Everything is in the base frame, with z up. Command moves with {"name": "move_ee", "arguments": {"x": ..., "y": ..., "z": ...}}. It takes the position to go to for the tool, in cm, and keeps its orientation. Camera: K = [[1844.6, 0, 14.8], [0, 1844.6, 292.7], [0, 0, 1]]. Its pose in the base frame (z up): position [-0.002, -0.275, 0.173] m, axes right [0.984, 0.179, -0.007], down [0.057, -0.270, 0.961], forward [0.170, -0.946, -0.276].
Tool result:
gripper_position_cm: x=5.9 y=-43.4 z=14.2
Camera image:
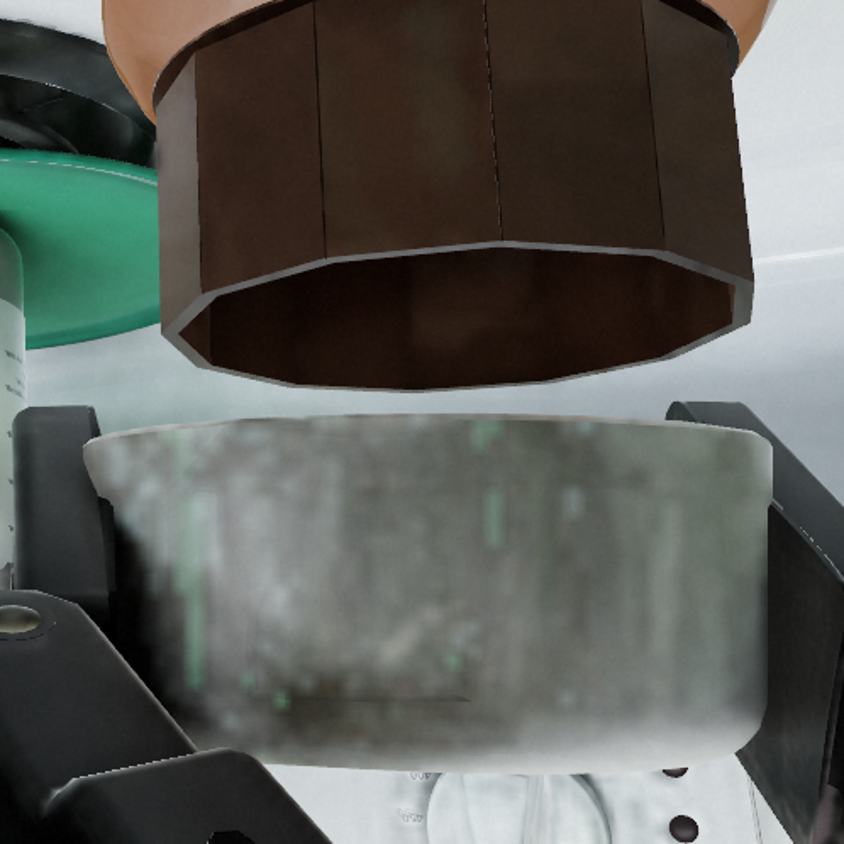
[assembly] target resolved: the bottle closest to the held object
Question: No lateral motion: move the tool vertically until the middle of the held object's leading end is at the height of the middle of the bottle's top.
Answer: {"name": "move_ee", "arguments": {"x": 5.9, "y": -43.4, "z": 13.2}}
